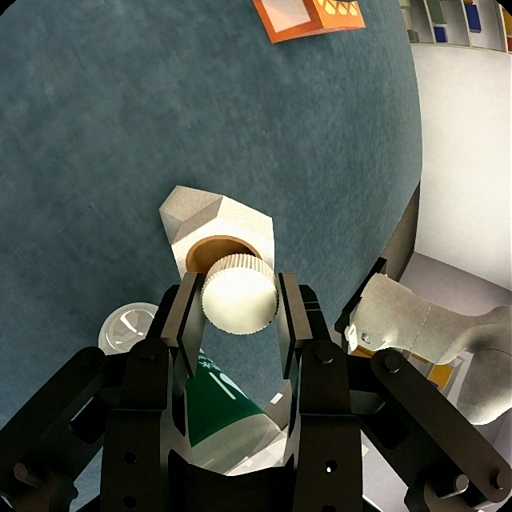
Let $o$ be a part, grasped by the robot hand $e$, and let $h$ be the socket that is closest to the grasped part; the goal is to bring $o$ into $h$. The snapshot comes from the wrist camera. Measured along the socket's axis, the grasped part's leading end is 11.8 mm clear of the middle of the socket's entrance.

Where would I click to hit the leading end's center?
(241, 287)

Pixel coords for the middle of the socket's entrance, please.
(224, 268)

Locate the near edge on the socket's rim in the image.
(227, 239)

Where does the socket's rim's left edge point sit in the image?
(189, 263)

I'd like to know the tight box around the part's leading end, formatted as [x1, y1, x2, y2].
[205, 253, 277, 317]

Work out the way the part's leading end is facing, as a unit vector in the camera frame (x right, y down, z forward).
[0.00, -0.36, 0.93]

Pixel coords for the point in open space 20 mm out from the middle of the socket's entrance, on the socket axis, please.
(218, 300)

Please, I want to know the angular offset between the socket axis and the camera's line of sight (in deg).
41

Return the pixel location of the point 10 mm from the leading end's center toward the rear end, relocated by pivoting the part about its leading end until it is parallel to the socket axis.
(239, 305)

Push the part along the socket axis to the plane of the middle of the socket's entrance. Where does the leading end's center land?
(242, 269)

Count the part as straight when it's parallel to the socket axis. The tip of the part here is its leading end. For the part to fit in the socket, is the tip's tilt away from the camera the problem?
Yes

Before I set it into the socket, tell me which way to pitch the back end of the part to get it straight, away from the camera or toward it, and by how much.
Away from the camera by 16°

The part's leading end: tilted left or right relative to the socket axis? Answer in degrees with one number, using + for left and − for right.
-2
